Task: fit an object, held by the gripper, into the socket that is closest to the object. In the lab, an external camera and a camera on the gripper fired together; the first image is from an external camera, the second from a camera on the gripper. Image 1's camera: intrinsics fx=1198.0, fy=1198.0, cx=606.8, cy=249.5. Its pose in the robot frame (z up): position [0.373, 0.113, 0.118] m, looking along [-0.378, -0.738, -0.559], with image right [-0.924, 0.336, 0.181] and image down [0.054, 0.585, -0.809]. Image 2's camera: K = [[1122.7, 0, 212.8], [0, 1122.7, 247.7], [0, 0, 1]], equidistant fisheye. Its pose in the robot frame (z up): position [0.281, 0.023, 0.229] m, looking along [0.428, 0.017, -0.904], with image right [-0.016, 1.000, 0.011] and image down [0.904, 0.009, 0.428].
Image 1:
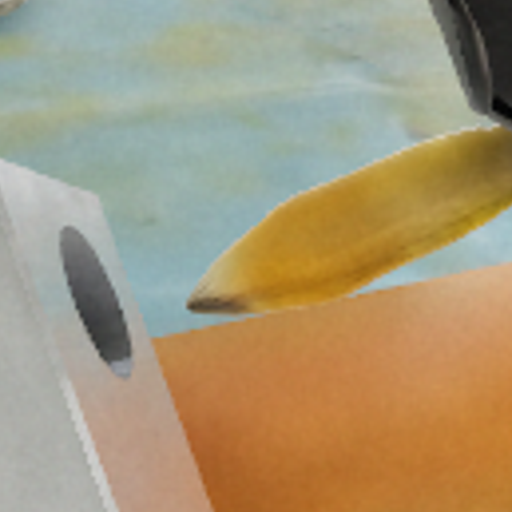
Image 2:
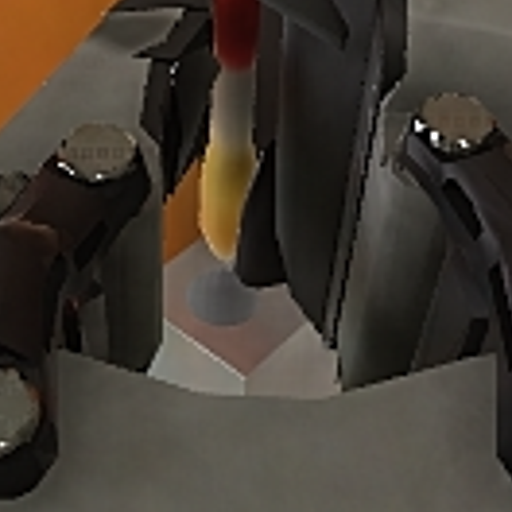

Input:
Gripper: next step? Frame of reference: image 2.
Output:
Tilt the object's tail end 6° farther from the camera, pivoting on its leading end. Shift the object 3 mm closer to the camera. Then slide it straight in.
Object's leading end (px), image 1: (184, 308)
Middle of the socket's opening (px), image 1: (98, 302)
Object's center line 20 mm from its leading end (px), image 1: (401, 211)
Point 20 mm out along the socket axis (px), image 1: (331, 220)
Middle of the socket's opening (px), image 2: (223, 297)
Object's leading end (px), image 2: (225, 261)
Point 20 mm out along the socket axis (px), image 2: (226, 218)
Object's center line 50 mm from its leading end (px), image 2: (236, 51)
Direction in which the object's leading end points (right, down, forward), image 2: [-0.02, 0.61, 0.80]
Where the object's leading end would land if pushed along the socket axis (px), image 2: (224, 283)
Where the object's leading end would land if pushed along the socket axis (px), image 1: (116, 333)
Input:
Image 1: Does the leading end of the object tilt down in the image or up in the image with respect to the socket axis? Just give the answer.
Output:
Down
